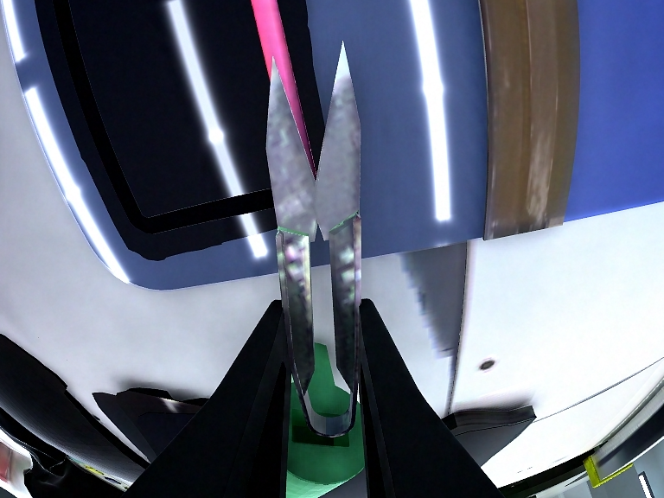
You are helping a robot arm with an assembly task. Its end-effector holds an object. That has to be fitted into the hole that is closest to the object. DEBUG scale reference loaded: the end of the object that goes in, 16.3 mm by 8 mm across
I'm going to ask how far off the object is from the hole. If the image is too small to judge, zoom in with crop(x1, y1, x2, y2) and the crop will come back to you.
crop(240, 218, 520, 498)
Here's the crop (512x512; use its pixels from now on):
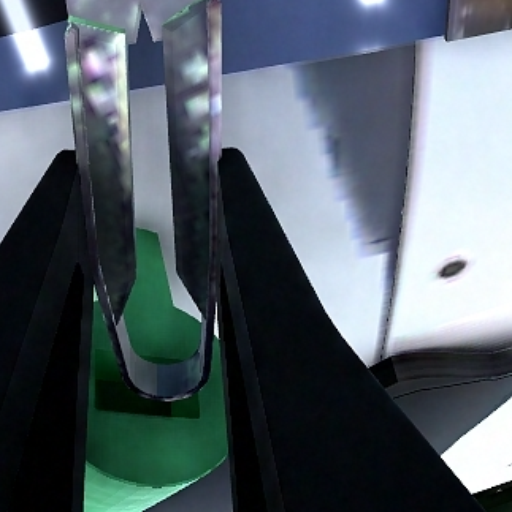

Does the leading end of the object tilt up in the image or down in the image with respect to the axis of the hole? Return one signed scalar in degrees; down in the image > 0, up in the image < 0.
+12

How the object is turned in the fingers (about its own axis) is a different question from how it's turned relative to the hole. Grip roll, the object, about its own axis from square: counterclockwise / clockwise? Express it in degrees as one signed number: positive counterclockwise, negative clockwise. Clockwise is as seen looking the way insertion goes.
+1

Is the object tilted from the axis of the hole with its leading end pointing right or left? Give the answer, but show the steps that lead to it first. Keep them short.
Leading end at (167, 385)
50 mm back along its center line: (154, 161)
If it were straight, that would be at (306, 227)
The difference has a component of 134.9 px left
At about 7.14 px/mm, that's 134.9 / 7.14 = 18.9 mm
Its rear end leans asin(18.9 / 50) = 22° that way, so its leading end points right
Answer: Right

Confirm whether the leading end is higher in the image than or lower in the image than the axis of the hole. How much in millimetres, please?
Lower, 5.0 mm

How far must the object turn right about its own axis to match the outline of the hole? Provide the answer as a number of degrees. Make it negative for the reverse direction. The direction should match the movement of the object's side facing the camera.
+4

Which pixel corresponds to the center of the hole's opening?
(147, 384)

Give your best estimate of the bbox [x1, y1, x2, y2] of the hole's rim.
[94, 348, 200, 418]

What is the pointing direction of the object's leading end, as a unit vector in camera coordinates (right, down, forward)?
[0.03, 0.93, 0.37]

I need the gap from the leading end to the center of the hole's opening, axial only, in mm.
11.6 mm

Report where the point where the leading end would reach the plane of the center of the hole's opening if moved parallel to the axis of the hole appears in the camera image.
(146, 406)
